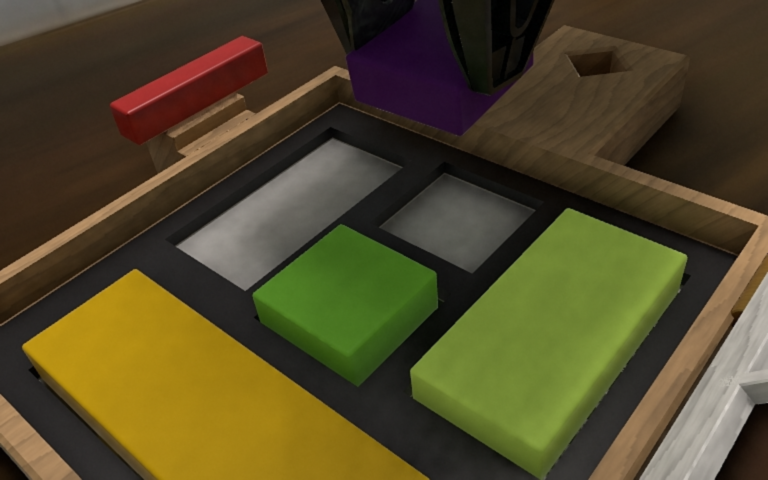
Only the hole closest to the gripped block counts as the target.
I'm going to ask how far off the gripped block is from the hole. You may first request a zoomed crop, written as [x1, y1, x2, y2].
[210, 0, 650, 440]
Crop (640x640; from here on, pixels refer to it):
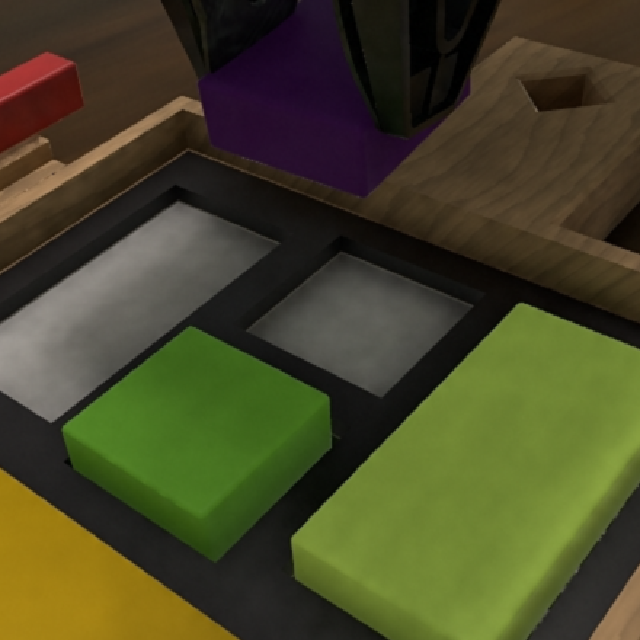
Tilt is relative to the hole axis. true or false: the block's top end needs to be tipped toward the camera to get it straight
false
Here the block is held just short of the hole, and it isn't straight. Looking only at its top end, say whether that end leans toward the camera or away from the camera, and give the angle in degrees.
Toward the camera, 4°
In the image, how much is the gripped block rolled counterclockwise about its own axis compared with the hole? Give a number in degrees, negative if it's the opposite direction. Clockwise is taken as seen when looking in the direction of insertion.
1
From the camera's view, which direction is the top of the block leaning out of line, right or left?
Left
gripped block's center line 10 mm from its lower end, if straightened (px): [338, 57]
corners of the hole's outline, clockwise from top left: [230, 324], [340, 234], [487, 293], [381, 398]
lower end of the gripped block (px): [340, 122]
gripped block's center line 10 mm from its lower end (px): [333, 60]
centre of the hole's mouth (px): [359, 308]
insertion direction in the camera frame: [0.09, 0.74, 0.66]
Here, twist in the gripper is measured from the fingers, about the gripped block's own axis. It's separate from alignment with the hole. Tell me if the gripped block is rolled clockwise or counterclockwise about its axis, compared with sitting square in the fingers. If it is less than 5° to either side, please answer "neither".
neither
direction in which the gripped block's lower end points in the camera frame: [0.16, 0.69, 0.71]
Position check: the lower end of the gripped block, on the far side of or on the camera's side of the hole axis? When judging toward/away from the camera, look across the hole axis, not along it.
far side
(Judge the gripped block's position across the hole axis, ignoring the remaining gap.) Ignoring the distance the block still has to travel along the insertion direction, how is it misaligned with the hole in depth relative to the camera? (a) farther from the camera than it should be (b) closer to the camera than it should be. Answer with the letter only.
a
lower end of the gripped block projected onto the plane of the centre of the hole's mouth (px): [346, 301]
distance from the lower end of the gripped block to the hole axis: 2.9 mm
